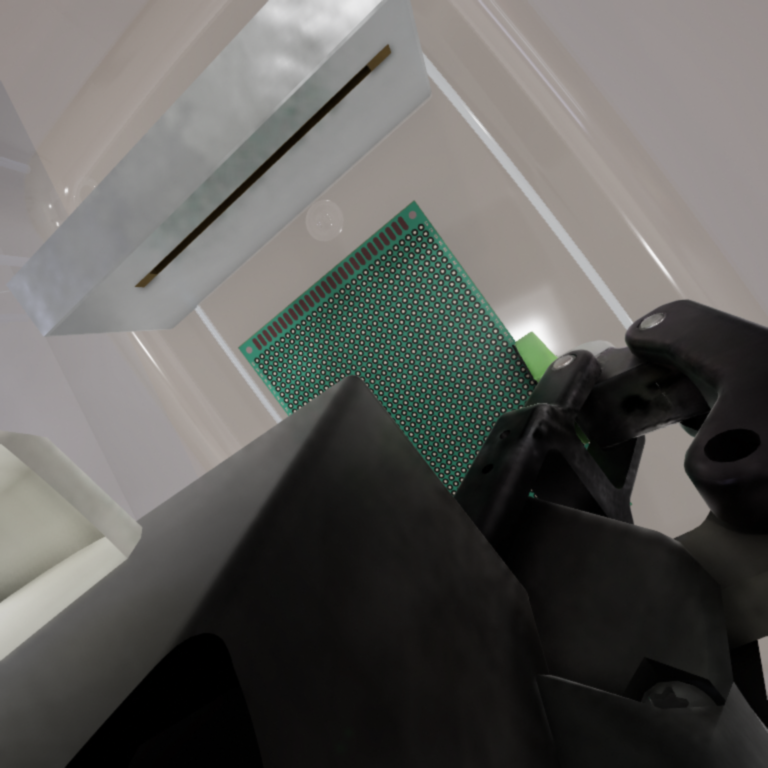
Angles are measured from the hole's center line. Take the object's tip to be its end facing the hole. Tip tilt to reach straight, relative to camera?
2° away from the camera.

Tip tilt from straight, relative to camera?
2° toward the camera.

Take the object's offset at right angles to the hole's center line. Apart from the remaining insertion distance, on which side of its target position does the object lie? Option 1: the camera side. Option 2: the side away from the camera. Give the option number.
2

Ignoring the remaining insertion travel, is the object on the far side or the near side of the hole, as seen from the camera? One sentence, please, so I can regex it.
It is on the far side.
